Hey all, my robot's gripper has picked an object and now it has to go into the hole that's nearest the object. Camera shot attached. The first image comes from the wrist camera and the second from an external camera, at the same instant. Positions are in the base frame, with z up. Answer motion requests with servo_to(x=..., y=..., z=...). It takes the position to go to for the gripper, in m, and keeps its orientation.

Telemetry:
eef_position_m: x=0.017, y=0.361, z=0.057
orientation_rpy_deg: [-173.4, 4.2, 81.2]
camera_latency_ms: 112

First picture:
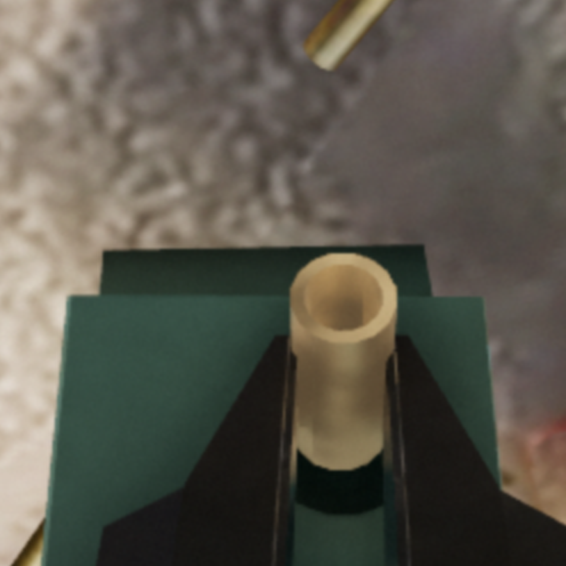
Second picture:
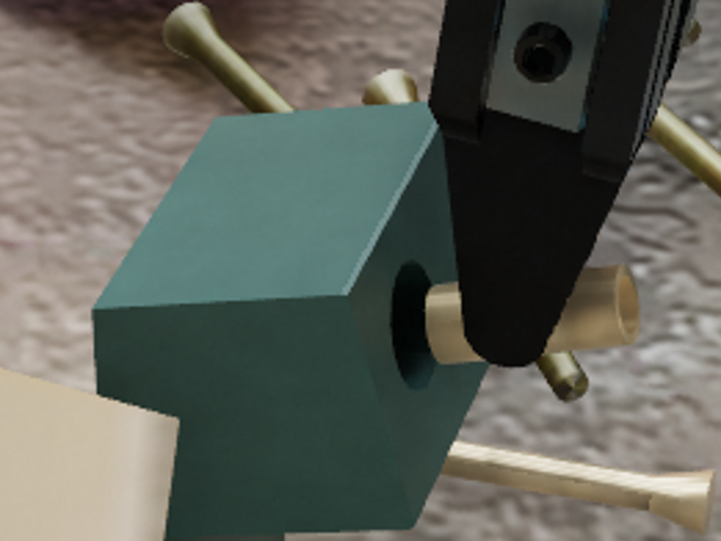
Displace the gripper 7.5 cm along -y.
servo_to(x=0.017, y=0.286, z=0.057)
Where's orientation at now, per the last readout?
[-173.4, 4.2, 81.2]
